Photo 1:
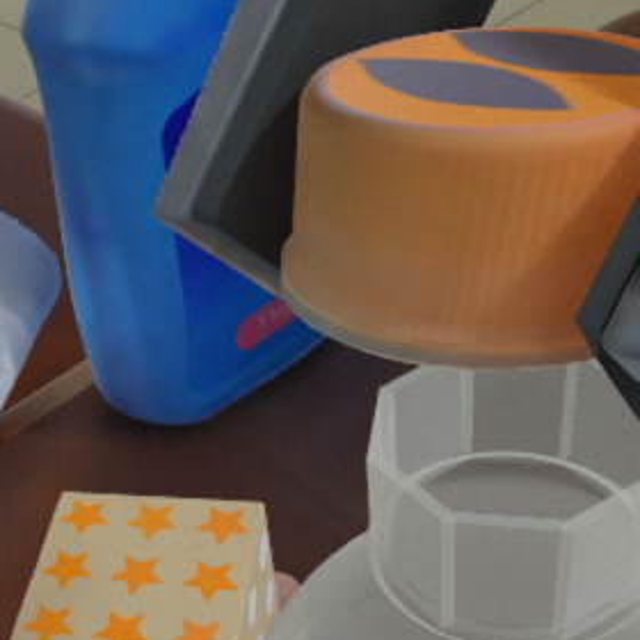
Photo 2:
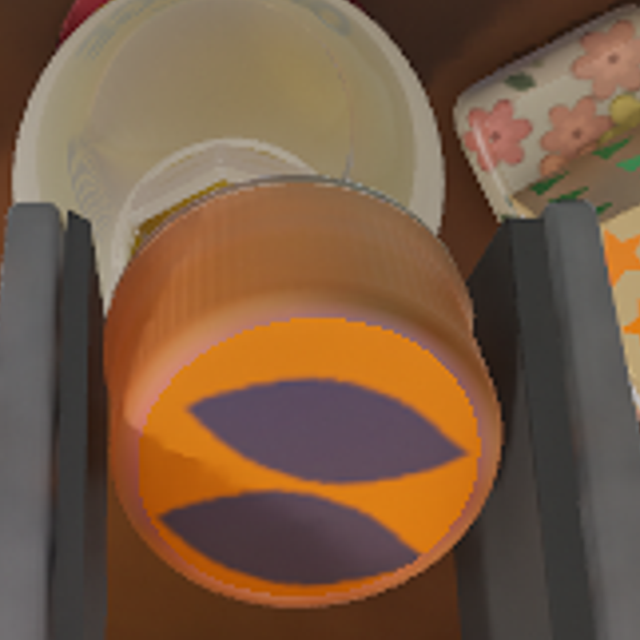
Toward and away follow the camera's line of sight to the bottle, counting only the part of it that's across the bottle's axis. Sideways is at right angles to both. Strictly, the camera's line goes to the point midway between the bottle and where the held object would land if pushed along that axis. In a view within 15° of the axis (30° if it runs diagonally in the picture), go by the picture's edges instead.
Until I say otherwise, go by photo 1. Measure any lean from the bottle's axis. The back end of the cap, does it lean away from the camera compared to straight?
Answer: Yes
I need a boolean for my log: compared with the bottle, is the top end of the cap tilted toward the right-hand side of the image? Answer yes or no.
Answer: yes
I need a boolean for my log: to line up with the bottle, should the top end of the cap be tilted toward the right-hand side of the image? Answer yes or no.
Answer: no
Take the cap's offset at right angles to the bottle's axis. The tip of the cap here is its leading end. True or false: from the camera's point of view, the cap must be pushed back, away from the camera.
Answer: False
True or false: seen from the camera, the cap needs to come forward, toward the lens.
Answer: True
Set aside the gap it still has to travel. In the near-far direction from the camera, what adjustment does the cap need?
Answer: Move it nearer the camera.
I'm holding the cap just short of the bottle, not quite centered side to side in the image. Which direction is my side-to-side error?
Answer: Leftward.
